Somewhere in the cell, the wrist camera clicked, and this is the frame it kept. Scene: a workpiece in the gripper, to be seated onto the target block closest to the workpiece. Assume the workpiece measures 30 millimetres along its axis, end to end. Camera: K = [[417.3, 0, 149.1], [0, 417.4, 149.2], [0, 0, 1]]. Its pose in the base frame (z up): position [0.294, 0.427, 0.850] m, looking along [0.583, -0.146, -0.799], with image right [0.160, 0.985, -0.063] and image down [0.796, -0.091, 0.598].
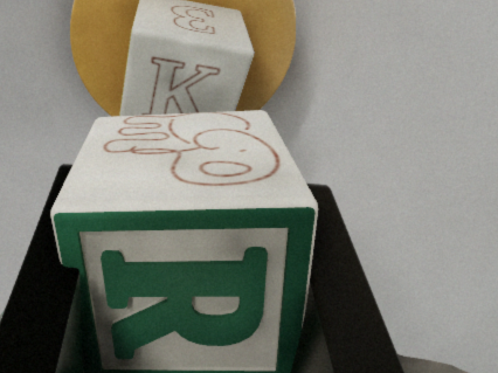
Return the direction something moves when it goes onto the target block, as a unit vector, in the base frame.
[0.00, 0.00, -1.00]
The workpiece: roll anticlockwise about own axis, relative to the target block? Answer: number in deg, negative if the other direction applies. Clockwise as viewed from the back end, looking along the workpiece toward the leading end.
14
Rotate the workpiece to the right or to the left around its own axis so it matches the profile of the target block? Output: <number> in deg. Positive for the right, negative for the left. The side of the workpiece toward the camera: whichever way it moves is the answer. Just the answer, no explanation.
14
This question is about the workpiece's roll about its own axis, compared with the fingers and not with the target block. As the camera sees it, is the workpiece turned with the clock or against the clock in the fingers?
against
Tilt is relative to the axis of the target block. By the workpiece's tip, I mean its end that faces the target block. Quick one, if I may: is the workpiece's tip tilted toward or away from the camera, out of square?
Away
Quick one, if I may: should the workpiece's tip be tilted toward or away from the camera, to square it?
Toward
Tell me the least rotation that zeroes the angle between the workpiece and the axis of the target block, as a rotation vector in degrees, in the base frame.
[2, 11, 0]
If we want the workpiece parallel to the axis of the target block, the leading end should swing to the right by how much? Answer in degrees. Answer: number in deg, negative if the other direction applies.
0
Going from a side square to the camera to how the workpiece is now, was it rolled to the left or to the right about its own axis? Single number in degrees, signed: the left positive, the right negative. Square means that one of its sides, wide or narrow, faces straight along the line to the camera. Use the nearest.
1
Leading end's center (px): (182, 186)
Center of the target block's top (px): (181, 95)
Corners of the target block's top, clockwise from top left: (130, 28), (256, 51), (223, 150), (116, 132)
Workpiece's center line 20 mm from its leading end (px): (183, 254)
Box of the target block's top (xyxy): [116, 28, 256, 150]
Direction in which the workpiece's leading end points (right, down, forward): [0.06, -0.43, 0.90]
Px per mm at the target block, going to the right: 3.9
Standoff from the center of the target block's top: 35 mm
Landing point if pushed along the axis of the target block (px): (182, 94)
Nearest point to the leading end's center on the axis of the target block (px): (180, 187)
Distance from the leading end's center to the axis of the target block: 0 mm
